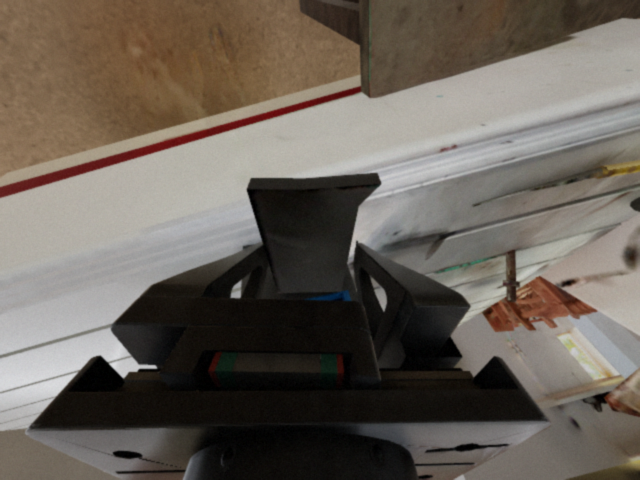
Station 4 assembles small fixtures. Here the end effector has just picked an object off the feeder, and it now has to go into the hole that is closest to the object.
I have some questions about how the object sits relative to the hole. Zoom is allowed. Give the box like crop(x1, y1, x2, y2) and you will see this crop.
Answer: crop(200, 140, 420, 360)
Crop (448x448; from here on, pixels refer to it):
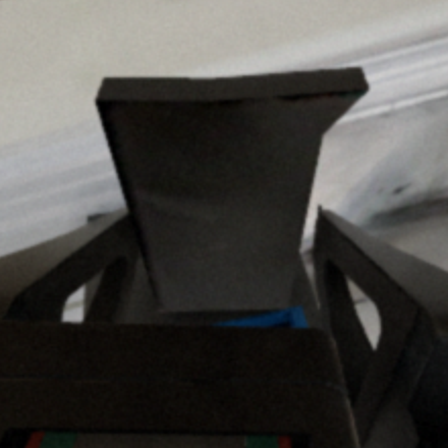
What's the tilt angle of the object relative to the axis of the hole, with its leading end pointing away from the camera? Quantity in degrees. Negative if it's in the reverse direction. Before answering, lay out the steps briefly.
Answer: If it were straight, the object would be seen about 25° from end-on
It's seen about 30° from end-on
Its rear end leans 30 - 25 = 5° away from the camera, so its leading end points towards the camera
Answer: -5
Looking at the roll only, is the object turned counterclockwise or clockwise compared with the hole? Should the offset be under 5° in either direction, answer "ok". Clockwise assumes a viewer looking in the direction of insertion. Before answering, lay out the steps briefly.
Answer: Across its leading end, its midline runs from (160, 301) to (287, 297)
Matched to the hole, that would run from (159, 312) to (285, 287)
So it's rolled about 11° clockwise
Answer: Clockwise
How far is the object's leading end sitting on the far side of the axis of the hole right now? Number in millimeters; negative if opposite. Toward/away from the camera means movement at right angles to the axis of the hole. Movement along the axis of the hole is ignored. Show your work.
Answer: Leading end at (223, 299), hole at (226, 342)
Gap along the axis ≈ 7.8 mm
Pushed straight in, it lands at (224, 307)
Its miss has a component of 34.7 px away from the camera
Scale that way ≈ 2.34 px/mm
Offset = 34.7 / 2.34 = 14.8 mm
Answer: 14.8
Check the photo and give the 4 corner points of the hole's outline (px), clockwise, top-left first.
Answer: (153, 339), (291, 310), (301, 345), (156, 377)
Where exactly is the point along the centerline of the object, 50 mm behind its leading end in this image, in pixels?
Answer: (212, 220)
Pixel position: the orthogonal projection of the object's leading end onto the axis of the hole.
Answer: (225, 335)
